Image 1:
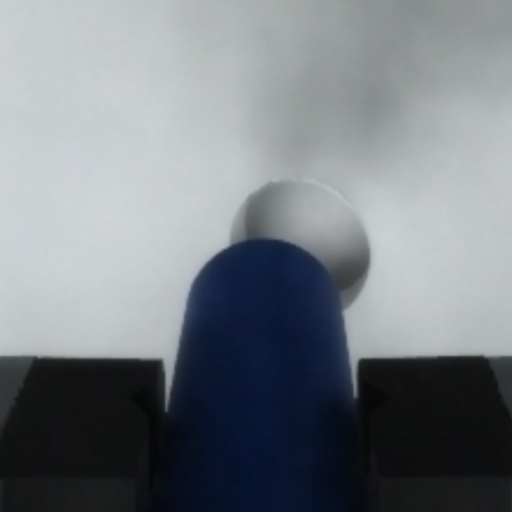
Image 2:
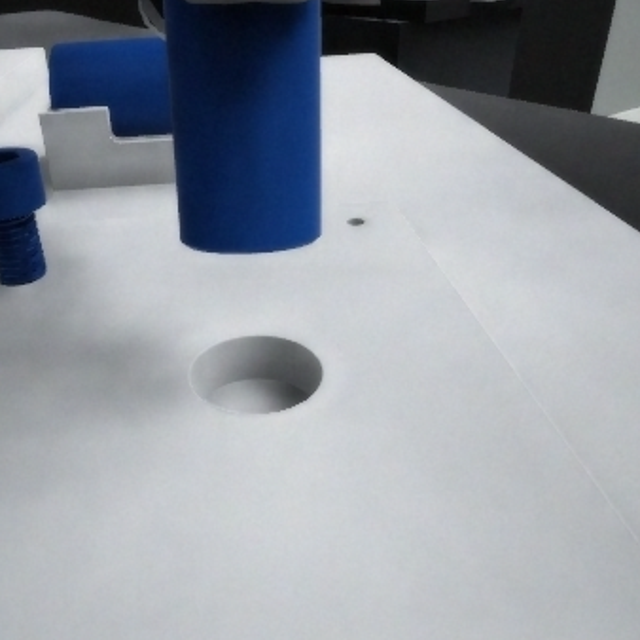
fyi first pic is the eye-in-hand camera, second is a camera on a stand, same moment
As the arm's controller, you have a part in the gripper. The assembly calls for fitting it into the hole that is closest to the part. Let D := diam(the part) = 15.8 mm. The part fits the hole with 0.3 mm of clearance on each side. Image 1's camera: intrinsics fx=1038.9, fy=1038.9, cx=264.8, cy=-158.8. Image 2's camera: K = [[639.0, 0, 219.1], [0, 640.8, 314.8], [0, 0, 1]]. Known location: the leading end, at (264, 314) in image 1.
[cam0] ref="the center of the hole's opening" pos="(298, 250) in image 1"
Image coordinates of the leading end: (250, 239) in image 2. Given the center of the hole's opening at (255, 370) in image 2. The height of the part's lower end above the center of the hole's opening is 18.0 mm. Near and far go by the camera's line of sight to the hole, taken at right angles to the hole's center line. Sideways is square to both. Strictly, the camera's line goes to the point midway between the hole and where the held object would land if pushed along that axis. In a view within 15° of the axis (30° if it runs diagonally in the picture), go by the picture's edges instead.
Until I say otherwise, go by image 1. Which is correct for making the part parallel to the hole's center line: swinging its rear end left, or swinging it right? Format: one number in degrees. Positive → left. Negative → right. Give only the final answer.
12
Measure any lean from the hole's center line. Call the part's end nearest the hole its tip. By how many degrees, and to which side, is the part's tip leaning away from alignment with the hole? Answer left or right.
12 degrees, left
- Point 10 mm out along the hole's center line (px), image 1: (280, 283)
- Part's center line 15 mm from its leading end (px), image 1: (262, 395)
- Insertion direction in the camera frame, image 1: [0.23, 0.03, 0.97]
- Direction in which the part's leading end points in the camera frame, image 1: [0.01, -0.01, 1.00]
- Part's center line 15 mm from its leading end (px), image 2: (245, 99)
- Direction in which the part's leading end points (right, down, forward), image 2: [0.05, 0.95, 0.30]
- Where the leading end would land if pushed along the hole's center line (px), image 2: (255, 370)
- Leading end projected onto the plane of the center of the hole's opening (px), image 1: (298, 250)
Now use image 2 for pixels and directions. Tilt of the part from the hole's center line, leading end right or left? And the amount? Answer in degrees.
0°
